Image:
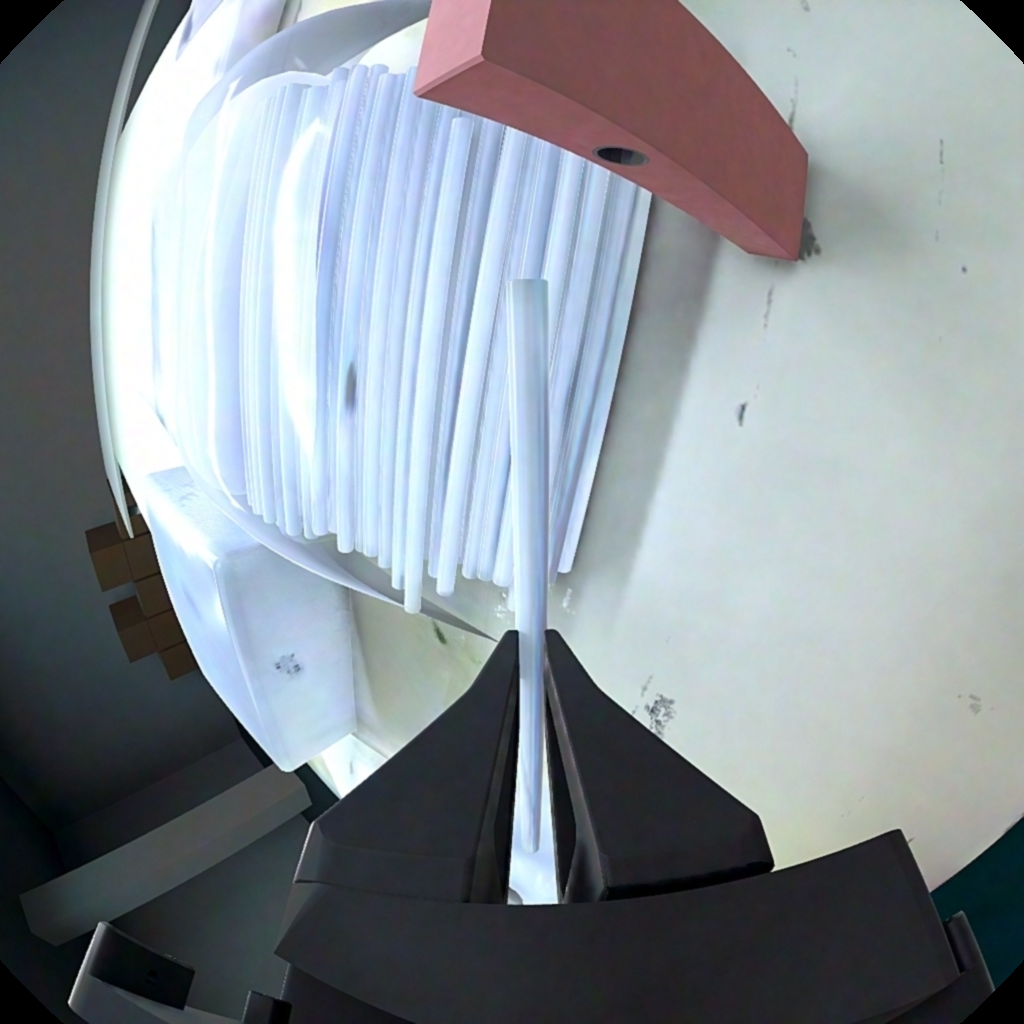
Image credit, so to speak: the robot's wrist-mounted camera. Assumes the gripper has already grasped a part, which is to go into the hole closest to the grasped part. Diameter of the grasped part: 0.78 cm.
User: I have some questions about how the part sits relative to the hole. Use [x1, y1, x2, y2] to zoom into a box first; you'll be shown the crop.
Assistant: [370, 100, 710, 440]
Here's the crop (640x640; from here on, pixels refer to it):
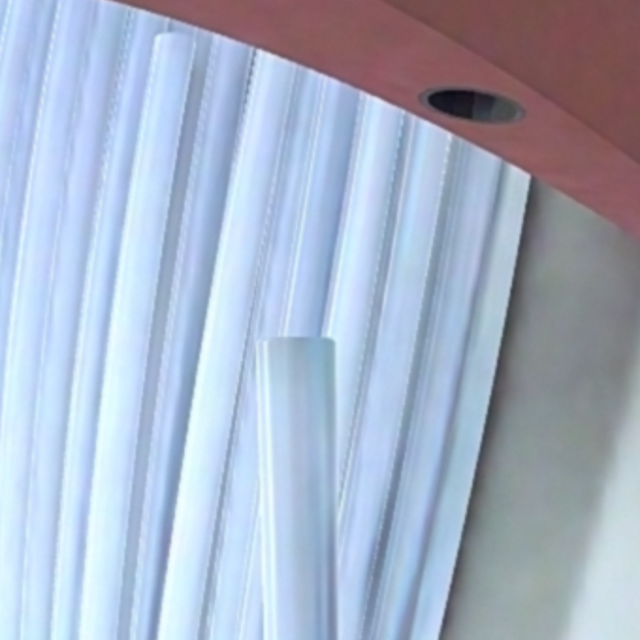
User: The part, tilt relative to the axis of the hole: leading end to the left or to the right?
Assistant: Left
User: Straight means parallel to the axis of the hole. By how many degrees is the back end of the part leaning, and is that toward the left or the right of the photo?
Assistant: 8°, toward the right.
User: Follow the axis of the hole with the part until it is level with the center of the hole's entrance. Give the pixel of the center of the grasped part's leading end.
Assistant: (331, 79)
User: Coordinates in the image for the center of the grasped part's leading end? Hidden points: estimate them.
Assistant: (296, 338)
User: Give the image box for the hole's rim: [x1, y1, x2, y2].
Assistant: [427, 89, 517, 121]
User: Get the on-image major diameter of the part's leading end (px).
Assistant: 79 px
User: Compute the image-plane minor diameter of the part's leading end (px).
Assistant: 4 px
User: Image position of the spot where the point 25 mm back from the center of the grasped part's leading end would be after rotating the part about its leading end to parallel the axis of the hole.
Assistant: (264, 582)
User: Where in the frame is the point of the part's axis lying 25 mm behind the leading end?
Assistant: (300, 583)
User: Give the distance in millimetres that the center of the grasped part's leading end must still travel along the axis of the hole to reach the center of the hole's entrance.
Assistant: 28 mm
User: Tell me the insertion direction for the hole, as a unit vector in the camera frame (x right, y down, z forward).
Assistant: [0.12, -0.90, -0.42]
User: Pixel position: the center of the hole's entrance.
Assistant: (472, 106)
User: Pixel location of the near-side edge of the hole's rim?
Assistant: (477, 91)
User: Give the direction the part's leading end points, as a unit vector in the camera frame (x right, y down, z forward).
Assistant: [-0.03, -0.90, -0.43]
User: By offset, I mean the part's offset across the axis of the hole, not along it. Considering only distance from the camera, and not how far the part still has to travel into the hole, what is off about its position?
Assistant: It is too close to the camera
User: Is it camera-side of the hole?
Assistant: Yes.
